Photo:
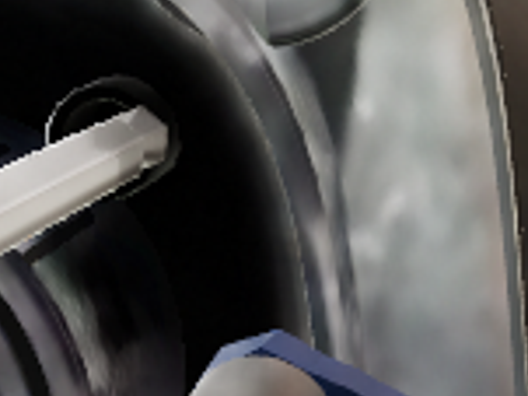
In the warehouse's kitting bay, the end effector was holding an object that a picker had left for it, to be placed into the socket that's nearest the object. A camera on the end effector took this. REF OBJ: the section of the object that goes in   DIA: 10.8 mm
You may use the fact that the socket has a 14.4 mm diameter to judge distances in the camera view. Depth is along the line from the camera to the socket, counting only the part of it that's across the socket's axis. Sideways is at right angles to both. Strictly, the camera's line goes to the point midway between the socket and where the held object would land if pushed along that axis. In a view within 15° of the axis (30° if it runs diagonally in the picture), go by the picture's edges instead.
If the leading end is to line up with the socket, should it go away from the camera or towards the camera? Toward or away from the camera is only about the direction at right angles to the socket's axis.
away
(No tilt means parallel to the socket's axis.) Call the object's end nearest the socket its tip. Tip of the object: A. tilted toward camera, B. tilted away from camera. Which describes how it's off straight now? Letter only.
A
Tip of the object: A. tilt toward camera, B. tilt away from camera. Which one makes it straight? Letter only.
B
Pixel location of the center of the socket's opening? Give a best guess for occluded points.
(101, 143)
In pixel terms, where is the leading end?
(146, 135)
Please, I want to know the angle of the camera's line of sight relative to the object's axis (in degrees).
22
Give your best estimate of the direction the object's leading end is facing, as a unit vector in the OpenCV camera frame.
[0.38, -0.19, 0.91]
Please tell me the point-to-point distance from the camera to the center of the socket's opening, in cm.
27.1 cm
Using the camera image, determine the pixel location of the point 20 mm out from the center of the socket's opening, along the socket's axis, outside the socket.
(69, 159)
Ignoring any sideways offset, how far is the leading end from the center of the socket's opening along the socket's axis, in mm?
1.7 mm
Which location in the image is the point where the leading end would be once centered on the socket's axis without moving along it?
(99, 144)
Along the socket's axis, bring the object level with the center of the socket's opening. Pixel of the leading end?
(149, 133)
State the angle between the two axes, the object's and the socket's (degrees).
7
